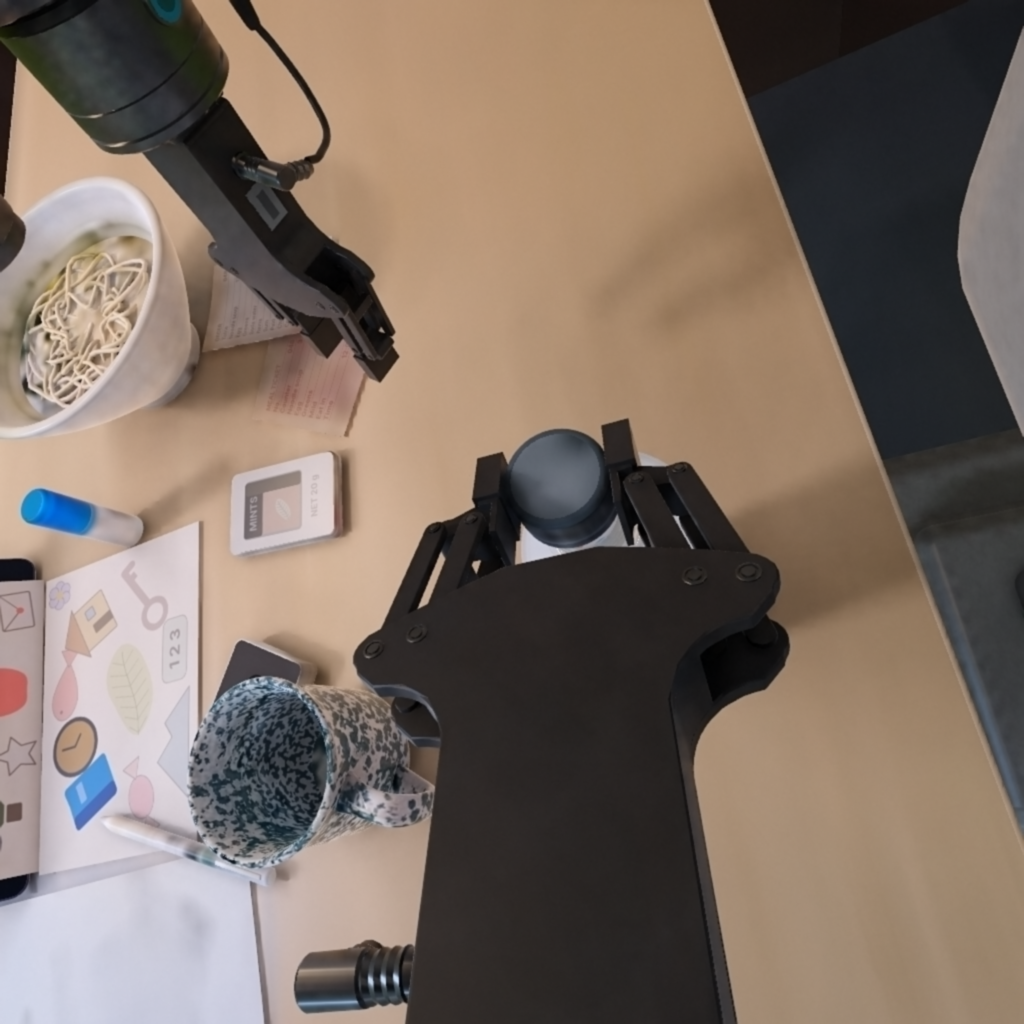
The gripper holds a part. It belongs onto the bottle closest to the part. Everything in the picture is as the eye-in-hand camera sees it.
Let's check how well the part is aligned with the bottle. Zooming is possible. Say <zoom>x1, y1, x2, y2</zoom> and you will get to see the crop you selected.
<zoom>500, 420, 650, 570</zoom>
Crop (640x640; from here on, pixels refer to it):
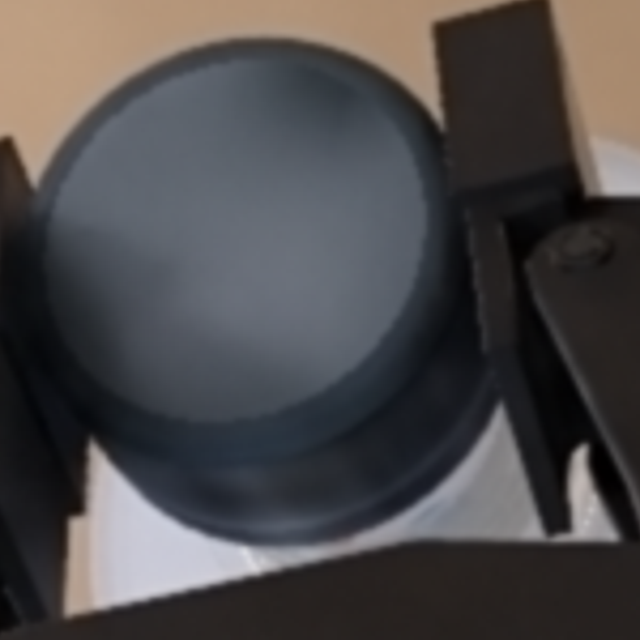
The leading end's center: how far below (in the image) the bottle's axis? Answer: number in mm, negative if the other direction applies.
-2
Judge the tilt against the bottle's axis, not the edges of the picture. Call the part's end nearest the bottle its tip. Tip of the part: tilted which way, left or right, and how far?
2.5° to the left
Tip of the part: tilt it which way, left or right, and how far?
2.5° to the right
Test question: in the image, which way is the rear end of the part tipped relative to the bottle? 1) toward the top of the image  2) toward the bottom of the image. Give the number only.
1
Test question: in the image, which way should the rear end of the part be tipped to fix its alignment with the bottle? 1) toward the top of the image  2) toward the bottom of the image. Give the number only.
2
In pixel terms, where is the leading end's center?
(297, 339)
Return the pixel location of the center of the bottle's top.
(342, 391)
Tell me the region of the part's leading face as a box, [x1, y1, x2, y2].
[85, 139, 518, 550]
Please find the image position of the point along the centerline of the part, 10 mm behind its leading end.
(261, 283)
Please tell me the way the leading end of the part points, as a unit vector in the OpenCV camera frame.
[0.31, 0.35, 0.88]
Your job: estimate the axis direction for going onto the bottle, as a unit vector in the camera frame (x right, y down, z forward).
[0.36, 0.25, 0.90]
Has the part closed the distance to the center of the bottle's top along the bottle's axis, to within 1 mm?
no
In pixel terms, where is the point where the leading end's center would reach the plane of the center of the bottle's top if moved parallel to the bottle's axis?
(324, 365)
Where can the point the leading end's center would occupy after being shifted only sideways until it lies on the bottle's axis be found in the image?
(315, 366)
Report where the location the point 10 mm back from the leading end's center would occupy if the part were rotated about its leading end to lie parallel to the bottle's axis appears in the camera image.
(254, 298)
